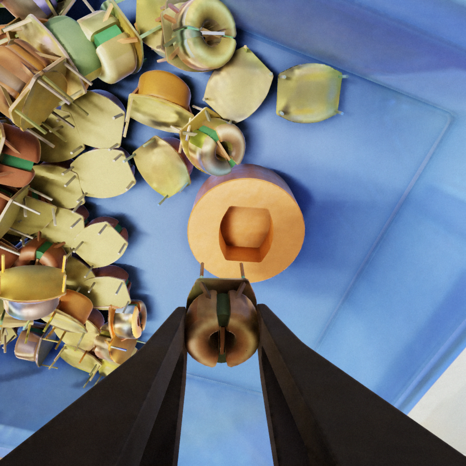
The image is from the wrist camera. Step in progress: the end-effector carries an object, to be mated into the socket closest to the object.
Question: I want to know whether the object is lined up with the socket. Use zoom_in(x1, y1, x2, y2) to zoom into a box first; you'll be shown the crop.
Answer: zoom_in(120, 160, 330, 370)
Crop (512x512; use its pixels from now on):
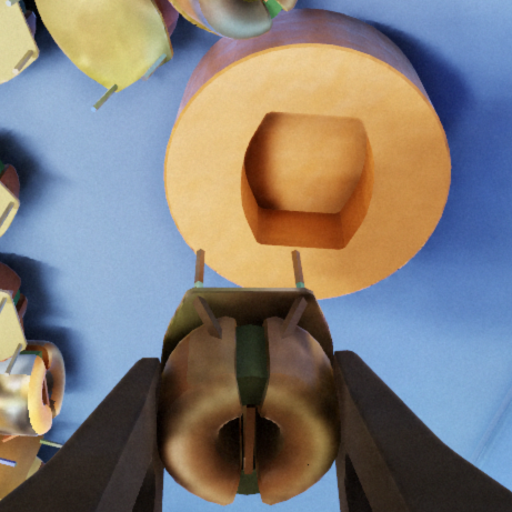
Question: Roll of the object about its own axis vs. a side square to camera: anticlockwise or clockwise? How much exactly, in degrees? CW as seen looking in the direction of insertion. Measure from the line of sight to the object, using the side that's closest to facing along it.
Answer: Clockwise, 3°
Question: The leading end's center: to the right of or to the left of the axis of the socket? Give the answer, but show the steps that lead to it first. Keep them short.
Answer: Leading end at [245, 321], socket at [307, 183]
Gap along the axis ≈ 49.0 mm
Pushed straight in, it lands at [254, 190]
Its miss has a component of 53.1 px to the left
Scale that way ≈ 4.35 px/mm
Offset = 53.1 / 4.35 = 12.2 mm
Answer: Left
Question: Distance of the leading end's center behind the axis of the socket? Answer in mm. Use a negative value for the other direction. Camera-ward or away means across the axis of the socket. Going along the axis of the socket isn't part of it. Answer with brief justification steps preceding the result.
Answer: Leading end at [245, 321], socket at [307, 183]
Gap along the axis ≈ 49.0 mm
Pushed straight in, it lands at [254, 190]
Its miss has a component of 6.6 px away from the viewer
Scale that way ≈ 3.87 px/mm
Offset = 6.6 / 3.87 = 1.7 mm
Answer: 1.7
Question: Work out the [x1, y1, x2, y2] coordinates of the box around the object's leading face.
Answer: [196, 248, 299, 387]
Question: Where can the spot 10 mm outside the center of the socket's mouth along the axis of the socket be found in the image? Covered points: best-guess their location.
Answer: [308, 204]
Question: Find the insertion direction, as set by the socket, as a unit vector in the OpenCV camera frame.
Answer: [0.00, -0.45, 0.89]
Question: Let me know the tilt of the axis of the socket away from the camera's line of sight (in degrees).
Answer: 27°
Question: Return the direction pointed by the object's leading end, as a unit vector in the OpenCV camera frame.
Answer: [-0.05, -0.44, 0.90]
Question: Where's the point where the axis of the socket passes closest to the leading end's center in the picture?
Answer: [316, 313]
